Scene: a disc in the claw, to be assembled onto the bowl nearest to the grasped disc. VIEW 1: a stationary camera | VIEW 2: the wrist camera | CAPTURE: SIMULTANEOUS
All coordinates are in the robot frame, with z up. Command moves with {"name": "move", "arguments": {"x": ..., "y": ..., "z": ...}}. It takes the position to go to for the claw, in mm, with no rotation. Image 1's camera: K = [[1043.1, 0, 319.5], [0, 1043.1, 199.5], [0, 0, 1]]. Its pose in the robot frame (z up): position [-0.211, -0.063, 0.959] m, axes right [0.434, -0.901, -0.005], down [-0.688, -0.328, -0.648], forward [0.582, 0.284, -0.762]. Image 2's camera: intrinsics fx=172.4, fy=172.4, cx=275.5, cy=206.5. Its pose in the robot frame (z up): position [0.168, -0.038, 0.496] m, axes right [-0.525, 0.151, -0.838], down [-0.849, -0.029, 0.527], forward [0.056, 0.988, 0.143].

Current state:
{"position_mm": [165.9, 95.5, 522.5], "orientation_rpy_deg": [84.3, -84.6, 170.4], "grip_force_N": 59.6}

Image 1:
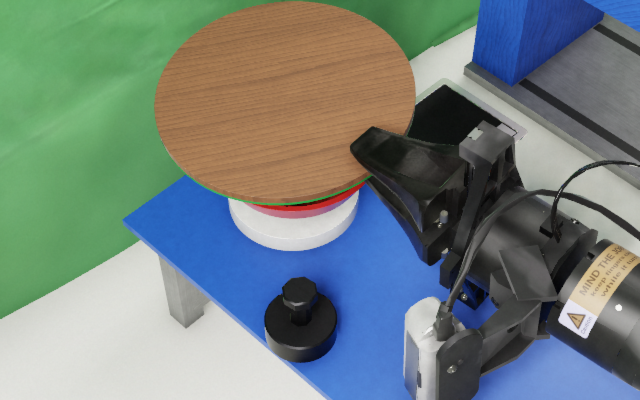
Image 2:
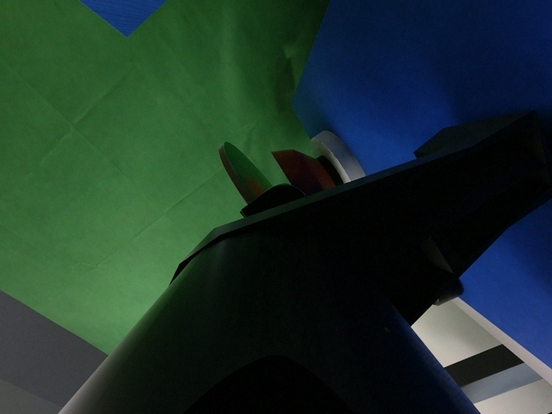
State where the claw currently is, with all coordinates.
[165.9, 95.5, 522.5]

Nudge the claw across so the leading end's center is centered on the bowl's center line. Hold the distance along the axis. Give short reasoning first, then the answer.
Now at [165.9, 95.5, 522.5]
Move by [-10.6, -10.7, 0.0]
x: 165.9 - 10.6 = 155.3
y: 95.5 - 10.7 = 84.8
z: 522.5 + 0.0 = 522.5
=> {"name": "move", "arguments": {"x": 155.3, "y": 84.8, "z": 522.5}}

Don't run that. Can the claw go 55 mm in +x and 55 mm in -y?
{"name": "move", "arguments": {"x": 220.9, "y": 40.5, "z": 522.5}}
